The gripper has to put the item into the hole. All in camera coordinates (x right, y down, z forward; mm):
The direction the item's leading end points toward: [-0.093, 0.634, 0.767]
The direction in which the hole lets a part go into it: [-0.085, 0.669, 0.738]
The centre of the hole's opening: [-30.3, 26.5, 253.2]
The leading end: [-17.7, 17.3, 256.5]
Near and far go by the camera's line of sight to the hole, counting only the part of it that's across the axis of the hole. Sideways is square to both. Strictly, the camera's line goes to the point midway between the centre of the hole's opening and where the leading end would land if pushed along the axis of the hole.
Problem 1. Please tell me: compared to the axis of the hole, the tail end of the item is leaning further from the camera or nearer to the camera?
nearer
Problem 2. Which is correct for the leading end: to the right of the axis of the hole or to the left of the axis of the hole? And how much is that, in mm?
12.7 mm right
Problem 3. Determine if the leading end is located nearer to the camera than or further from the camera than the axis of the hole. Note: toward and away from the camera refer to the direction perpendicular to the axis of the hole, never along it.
further
